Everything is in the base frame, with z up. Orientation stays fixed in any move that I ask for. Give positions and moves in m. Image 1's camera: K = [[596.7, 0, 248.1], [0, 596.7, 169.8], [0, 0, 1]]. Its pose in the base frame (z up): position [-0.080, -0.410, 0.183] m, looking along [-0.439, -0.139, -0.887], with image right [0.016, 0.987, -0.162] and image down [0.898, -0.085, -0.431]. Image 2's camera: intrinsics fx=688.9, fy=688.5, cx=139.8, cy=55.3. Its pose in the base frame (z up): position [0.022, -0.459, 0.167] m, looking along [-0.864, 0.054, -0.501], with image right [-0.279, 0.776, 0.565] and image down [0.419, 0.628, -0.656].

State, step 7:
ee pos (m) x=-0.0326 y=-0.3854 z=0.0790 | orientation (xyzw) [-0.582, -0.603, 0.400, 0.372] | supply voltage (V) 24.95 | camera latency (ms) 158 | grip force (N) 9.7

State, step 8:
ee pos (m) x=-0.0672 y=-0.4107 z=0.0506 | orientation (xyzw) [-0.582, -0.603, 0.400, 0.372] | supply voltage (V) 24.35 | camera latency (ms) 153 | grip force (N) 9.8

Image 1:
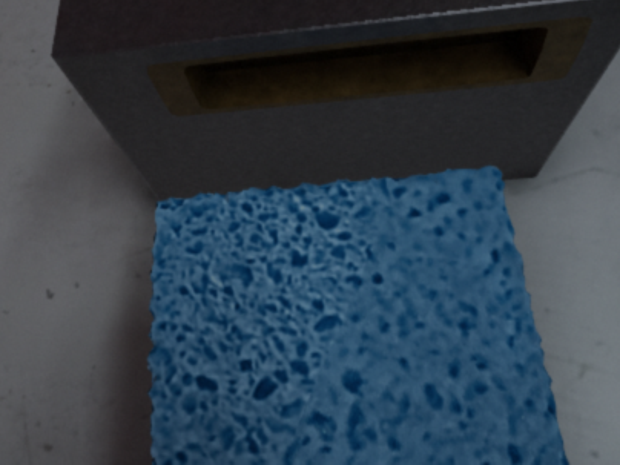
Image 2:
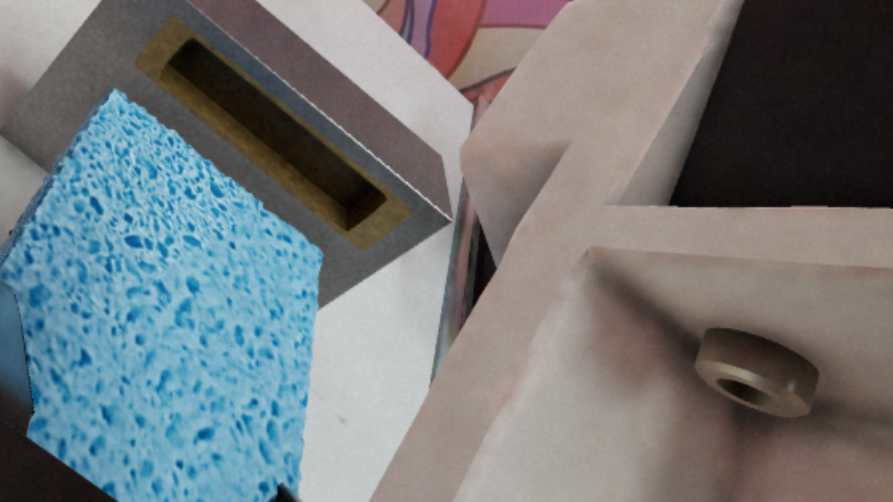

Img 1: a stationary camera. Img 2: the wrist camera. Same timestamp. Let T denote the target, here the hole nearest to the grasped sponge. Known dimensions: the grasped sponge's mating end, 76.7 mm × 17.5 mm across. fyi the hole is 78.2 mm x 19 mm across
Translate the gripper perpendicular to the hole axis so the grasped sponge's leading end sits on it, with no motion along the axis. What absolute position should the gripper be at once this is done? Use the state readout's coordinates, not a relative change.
x=-0.0672 y=-0.4002 z=0.0630
